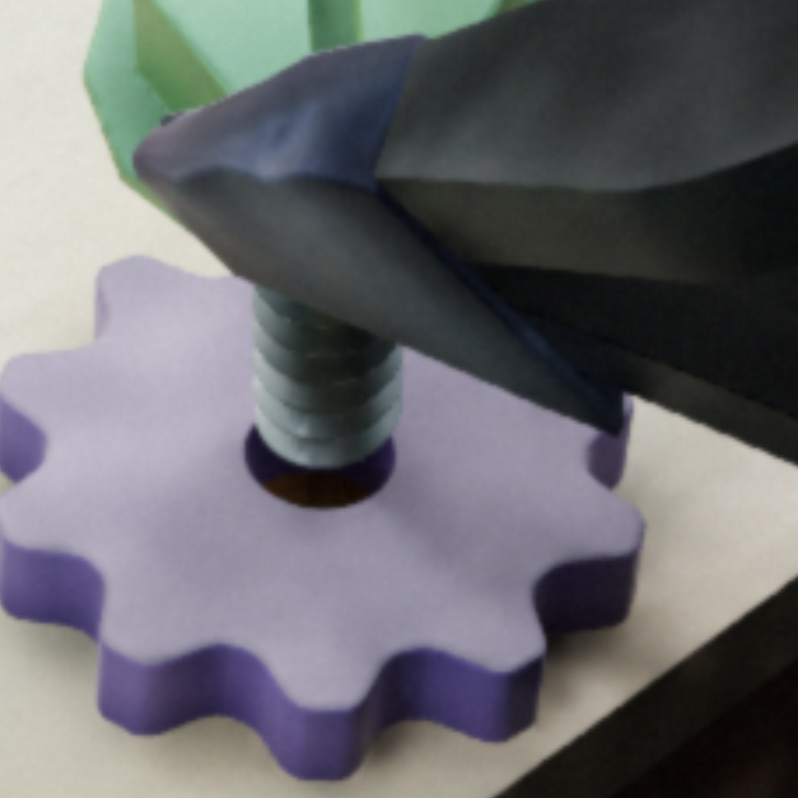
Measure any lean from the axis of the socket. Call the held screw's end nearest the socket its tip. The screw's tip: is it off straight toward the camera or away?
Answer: Away, by 11°.

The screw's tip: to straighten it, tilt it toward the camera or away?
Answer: Toward, by 11°.

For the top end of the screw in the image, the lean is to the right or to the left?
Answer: left

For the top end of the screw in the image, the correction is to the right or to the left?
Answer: right

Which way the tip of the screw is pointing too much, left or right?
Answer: It points too much to the right.
